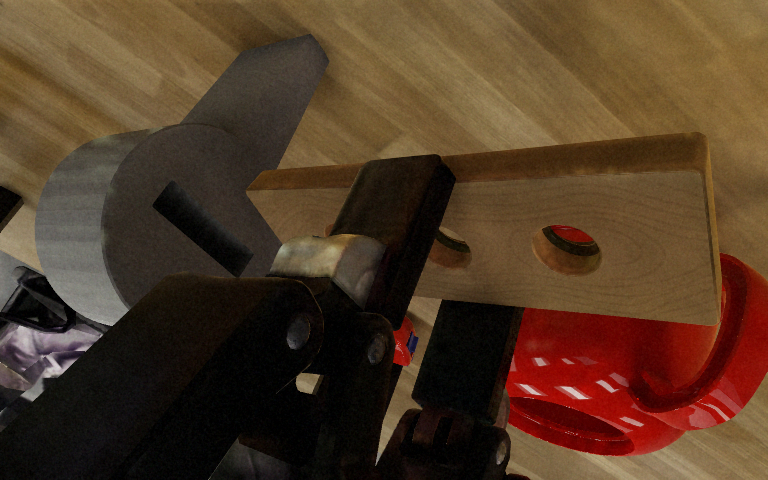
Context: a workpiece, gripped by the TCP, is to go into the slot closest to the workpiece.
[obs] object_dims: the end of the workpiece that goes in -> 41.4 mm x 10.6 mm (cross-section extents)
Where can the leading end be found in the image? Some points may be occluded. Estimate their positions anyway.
(286, 231)
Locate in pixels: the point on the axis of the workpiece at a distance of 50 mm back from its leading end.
(423, 233)
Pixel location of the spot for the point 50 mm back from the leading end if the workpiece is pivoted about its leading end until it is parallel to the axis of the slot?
(424, 234)
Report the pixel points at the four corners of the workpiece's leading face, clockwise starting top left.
(260, 170), (324, 263), (309, 285), (240, 192)
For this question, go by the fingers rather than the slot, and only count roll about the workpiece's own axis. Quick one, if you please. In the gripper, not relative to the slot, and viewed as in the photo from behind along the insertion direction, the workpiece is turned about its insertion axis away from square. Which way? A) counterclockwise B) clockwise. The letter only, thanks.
B
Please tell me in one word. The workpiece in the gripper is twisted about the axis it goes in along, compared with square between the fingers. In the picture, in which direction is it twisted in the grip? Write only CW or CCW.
CW
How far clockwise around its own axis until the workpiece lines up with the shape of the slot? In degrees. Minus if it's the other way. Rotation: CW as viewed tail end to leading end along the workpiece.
-9
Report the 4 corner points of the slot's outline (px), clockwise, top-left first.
(171, 177), (254, 253), (239, 280), (151, 206)
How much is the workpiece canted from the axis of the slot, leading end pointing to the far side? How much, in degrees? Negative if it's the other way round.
1
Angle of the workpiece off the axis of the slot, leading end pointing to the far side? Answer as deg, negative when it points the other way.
1
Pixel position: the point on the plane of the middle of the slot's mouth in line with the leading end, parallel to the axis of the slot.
(217, 230)
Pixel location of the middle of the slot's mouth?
(207, 231)
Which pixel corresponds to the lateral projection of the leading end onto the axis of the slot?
(276, 233)
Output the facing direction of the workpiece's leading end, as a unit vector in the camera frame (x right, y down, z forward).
[-0.80, -0.02, 0.60]
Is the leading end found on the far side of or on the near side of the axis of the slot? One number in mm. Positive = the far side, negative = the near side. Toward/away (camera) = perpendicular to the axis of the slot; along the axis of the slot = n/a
4.1
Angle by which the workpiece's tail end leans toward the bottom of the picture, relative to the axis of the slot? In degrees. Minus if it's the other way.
0
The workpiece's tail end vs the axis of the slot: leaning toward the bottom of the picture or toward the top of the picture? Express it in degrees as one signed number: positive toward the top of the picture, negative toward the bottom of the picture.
0
